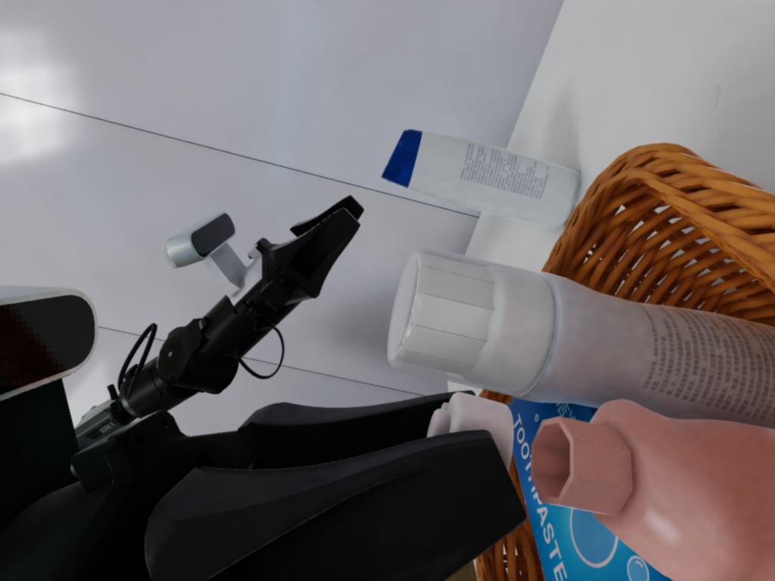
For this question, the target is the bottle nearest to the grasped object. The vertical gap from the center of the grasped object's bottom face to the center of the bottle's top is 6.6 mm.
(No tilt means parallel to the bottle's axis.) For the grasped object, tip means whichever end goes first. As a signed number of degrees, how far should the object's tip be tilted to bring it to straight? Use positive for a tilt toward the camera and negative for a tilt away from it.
-8°
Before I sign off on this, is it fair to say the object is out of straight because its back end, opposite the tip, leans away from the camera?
Yes
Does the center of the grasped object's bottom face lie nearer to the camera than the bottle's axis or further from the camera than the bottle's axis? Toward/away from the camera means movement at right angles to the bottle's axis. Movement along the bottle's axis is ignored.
Further
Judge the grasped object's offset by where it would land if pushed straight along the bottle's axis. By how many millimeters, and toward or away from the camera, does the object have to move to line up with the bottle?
14 mm toward the camera.
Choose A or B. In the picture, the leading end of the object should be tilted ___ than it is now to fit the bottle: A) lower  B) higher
B
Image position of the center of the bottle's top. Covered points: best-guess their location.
(550, 459)
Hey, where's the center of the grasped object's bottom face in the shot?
(498, 452)
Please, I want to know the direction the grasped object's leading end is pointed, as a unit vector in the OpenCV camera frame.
[0.97, 0.25, -0.05]
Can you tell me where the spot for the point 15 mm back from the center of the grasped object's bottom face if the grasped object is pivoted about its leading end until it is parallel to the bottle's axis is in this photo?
(443, 441)
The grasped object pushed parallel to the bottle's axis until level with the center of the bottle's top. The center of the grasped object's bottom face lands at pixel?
(522, 457)
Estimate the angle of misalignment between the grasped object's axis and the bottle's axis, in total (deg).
8°
